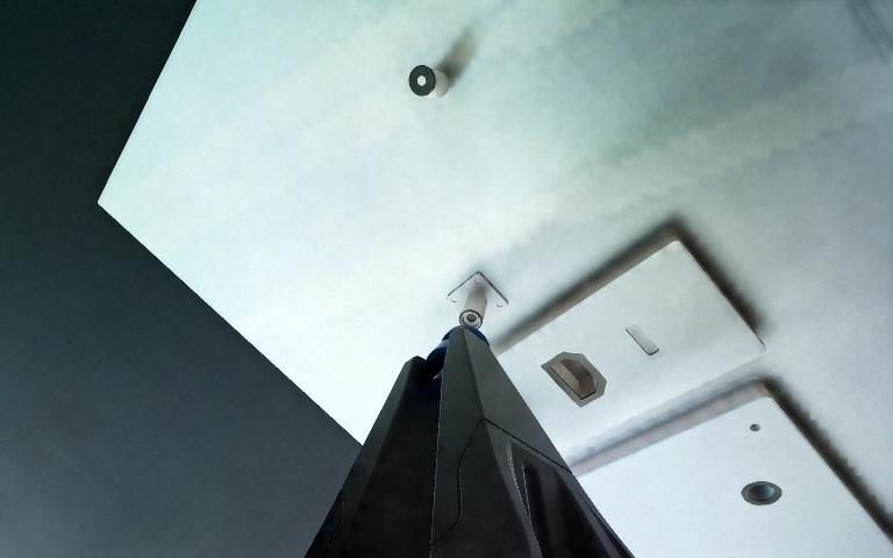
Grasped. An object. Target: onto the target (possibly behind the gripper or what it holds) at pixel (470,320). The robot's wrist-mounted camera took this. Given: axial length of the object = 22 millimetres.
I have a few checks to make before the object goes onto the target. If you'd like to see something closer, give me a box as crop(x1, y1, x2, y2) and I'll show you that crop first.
crop(360, 240, 530, 410)
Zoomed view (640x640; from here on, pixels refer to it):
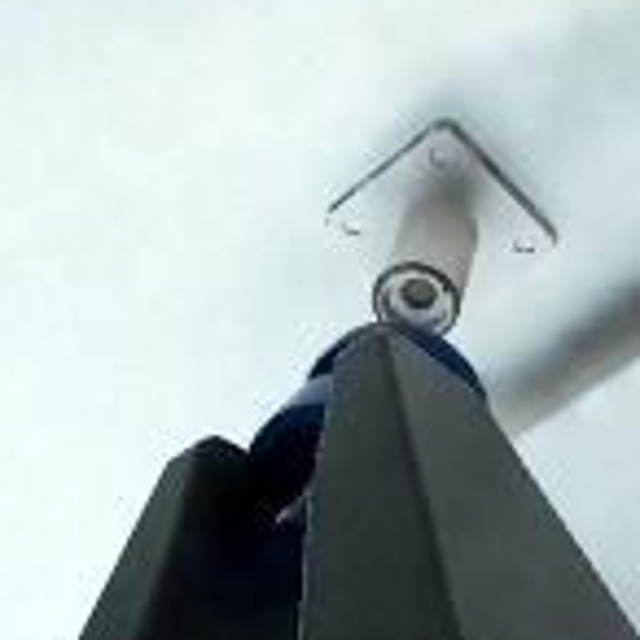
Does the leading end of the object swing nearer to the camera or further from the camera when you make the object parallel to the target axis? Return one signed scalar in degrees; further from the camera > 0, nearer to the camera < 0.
-5
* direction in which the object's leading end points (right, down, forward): [0.36, -0.25, 0.90]
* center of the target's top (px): (414, 305)
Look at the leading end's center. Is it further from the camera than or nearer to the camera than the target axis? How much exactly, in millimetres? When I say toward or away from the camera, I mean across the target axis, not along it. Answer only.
nearer, 4.7 mm
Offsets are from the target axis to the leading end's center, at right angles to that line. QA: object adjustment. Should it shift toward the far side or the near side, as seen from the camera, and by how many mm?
Far side, 4.7 mm
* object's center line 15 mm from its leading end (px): (330, 497)
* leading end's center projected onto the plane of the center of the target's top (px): (442, 267)
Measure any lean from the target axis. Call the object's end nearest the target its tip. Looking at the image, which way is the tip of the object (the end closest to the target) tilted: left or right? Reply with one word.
right
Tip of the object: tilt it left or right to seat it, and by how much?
Left by 11°
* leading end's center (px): (400, 406)
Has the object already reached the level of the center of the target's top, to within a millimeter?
no
